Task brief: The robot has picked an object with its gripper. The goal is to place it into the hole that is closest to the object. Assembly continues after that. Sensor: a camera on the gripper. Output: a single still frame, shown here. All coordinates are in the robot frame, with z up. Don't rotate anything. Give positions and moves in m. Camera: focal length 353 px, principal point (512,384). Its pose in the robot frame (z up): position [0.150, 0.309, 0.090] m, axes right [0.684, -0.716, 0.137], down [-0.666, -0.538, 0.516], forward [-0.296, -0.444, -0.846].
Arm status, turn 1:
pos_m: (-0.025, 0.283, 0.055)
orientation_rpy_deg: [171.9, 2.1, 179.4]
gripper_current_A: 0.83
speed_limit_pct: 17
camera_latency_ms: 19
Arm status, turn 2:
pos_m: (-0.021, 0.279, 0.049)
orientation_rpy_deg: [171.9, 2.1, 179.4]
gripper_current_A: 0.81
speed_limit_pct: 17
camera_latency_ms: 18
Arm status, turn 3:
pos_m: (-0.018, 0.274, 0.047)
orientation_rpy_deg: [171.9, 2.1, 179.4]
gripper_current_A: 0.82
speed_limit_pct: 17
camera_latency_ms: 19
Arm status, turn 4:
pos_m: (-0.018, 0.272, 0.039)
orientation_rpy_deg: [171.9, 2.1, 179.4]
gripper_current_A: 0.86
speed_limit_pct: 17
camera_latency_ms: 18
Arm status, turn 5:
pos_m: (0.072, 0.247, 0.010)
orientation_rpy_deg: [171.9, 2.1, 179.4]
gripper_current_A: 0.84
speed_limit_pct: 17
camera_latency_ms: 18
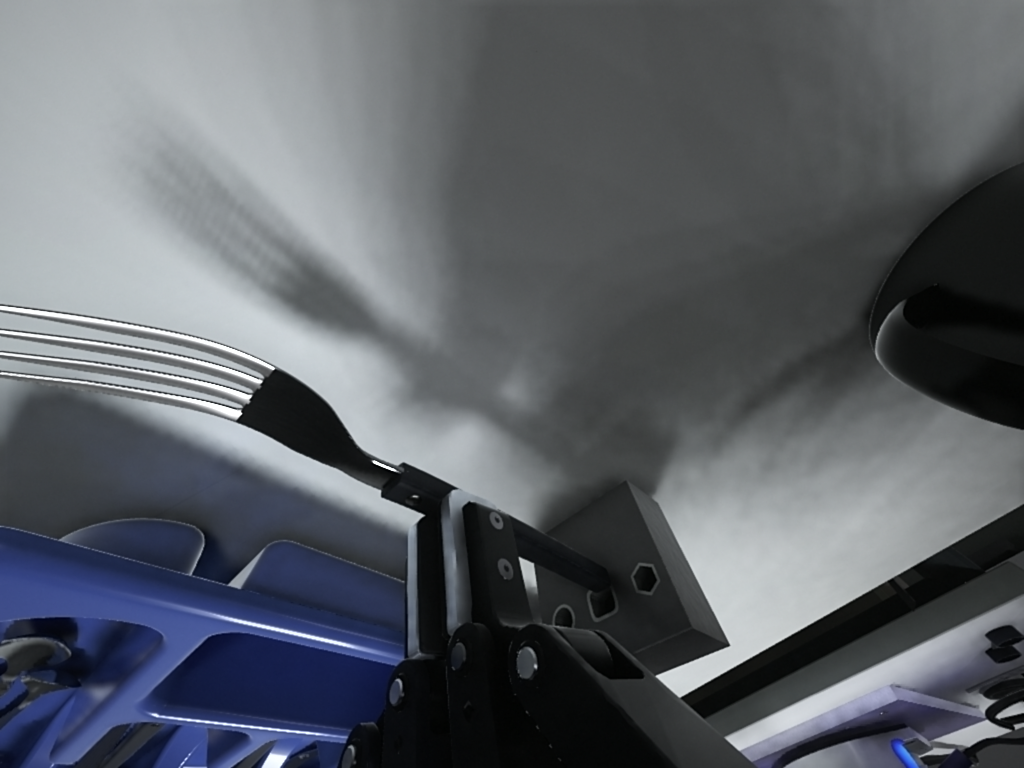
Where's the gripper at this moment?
(0.072, 0.247, 0.010)
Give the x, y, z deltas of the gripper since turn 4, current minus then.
(0.090, -0.025, -0.029)
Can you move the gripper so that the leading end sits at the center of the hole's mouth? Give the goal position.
(0.068, 0.246, 0.017)
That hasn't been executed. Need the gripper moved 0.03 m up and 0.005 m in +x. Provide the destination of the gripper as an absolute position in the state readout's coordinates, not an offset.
(0.077, 0.247, 0.040)
